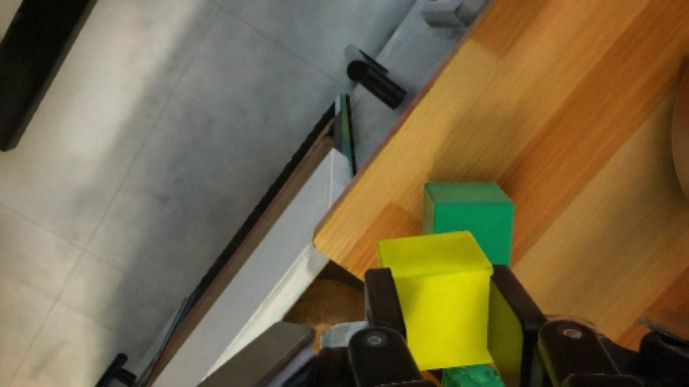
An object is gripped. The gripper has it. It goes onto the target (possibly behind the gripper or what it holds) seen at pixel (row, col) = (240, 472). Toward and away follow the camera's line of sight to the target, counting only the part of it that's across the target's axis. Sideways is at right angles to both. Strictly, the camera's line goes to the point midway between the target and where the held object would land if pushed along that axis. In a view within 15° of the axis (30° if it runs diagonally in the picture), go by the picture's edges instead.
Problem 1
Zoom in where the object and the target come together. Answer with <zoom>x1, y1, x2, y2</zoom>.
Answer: <zoom>190, 67, 510, 387</zoom>
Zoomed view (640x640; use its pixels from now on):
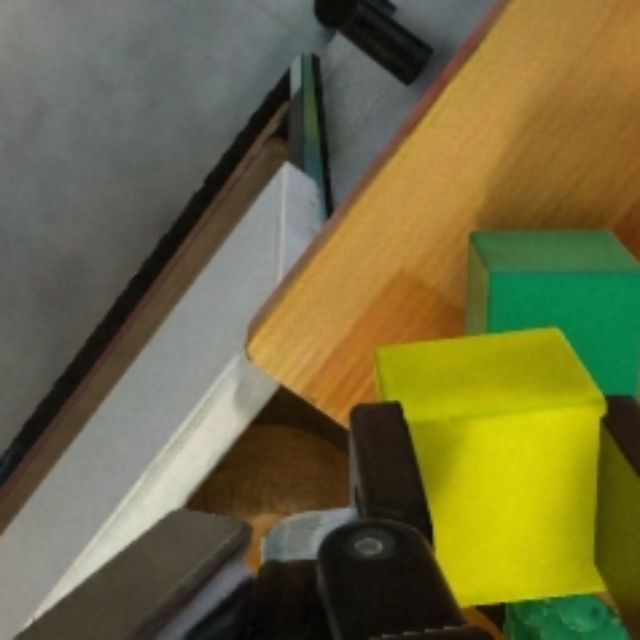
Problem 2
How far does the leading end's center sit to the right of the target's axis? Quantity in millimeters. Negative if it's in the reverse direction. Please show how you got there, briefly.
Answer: Leading end at [471, 421], target at [565, 347]
Gap along the axis ≈ 32.1 mm
Pushed straight on, it lands at [447, 347]
Its miss has a component of 107.5 px to the left
Scale that way ≈ 5.47 px/mm
Offset = 107.5 / 5.47 = 19.7 mm
=> -19.7
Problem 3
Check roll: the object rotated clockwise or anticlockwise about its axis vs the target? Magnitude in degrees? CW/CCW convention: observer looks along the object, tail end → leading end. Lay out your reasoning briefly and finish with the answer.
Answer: Across its leading end, its midline runs from [380, 431] to [563, 410]
Matched to the target, that would run from [379, 422] to [563, 419]
So it's rolled about 6° anticlockwise
=> anticlockwise, 6°
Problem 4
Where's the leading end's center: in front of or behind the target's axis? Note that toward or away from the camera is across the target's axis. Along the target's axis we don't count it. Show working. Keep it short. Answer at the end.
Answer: Leading end at [471, 421], target at [565, 347]
Gap along the axis ≈ 32.1 mm
Pushed straight on, it lands at [447, 347]
Its miss has a component of 47.8 px toward the viewer
Scale that way ≈ 5.04 px/mm
Offset = 47.8 / 5.04 = 9.5 mm
=> in front
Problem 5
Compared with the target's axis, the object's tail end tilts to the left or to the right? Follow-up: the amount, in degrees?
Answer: right, 1°
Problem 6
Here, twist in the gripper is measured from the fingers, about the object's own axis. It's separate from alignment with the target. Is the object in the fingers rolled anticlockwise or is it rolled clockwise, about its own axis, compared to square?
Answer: anticlockwise
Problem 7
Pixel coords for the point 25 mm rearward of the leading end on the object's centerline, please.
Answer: [499, 495]
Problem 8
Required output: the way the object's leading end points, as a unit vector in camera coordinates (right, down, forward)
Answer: [-0.02, -0.28, 0.96]
